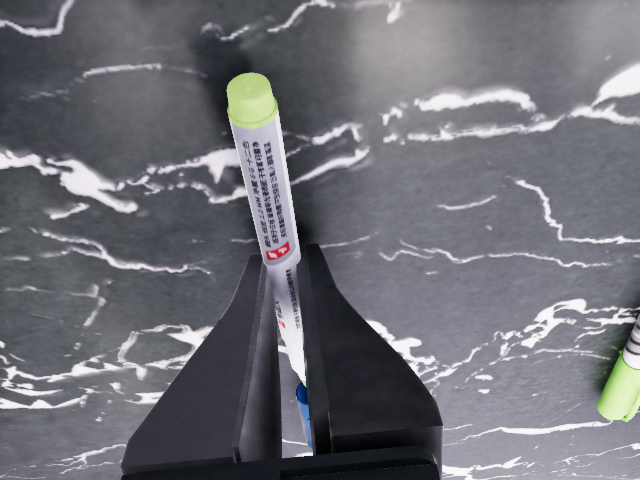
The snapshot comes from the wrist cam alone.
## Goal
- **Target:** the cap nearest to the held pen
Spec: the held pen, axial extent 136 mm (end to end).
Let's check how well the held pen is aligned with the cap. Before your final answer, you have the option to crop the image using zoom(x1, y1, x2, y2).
zoom(250, 320, 360, 430)
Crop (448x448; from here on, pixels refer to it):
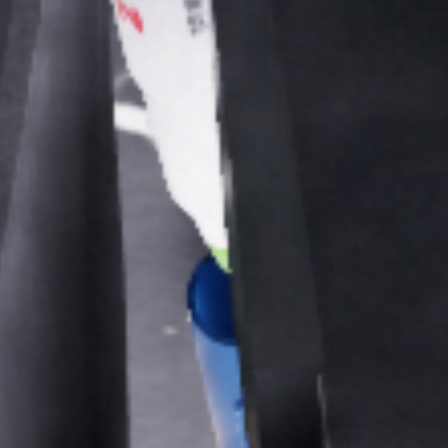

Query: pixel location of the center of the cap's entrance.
(246, 292)

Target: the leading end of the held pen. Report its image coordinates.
(233, 267)

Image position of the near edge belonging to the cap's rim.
(256, 338)

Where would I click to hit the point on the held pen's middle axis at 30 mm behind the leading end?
(198, 95)

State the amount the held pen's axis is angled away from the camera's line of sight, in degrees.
27 deg

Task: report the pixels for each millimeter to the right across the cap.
11.2

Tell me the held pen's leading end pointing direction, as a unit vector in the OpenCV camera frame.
[0.08, 0.61, 0.79]

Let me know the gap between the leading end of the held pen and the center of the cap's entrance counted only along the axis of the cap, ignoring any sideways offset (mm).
9.7 mm

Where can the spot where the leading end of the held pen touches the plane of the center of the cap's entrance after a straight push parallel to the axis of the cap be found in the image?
(245, 318)

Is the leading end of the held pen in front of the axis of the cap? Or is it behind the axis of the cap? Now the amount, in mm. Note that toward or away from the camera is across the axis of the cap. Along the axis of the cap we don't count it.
in front, 2.5 mm

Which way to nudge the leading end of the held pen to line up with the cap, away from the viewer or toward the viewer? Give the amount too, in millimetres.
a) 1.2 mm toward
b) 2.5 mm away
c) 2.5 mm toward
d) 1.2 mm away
b

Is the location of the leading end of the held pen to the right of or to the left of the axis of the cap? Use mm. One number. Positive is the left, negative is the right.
0.6

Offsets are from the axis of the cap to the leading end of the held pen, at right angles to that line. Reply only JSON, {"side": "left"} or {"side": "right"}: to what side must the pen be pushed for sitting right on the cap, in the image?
{"side": "right"}
